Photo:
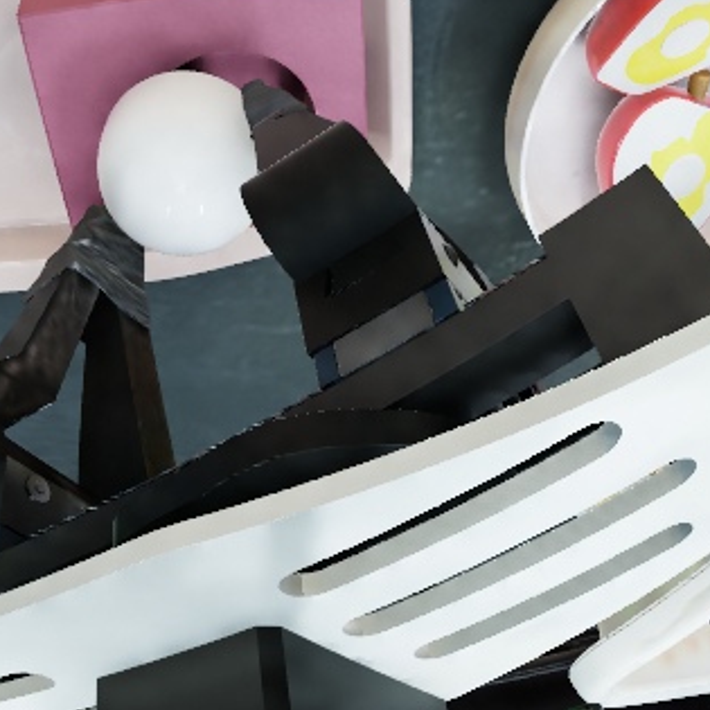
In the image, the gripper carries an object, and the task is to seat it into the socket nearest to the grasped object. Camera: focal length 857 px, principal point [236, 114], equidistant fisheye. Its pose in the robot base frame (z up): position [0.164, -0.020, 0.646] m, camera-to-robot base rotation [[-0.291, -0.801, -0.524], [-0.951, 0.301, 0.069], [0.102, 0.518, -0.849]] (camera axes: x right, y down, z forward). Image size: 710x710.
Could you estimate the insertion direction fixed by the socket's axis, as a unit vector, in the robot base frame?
[0.00, 0.00, -1.00]
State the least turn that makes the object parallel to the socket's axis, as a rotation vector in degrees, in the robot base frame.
[4, -10, 0]
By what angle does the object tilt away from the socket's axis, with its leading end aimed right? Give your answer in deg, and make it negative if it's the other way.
6
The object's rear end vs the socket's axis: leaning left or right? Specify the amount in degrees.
6° left
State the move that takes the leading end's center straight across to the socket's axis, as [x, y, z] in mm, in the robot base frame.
[-2.5, -10.1, 0.0]
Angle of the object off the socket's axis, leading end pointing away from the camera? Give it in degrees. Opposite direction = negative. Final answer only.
9
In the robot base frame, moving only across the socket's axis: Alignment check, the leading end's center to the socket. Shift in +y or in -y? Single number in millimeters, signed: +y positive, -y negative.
-10
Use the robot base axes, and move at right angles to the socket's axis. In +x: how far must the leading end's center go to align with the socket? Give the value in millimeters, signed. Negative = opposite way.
-3
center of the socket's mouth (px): [230, 128]
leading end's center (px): [187, 148]
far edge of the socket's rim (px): [238, 198]
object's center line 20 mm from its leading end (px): [181, 190]
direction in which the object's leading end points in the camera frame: [0.02, -0.40, 0.92]
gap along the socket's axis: 7 mm
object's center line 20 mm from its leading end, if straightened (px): [192, 201]
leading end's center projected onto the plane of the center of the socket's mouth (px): [186, 133]
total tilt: 10°
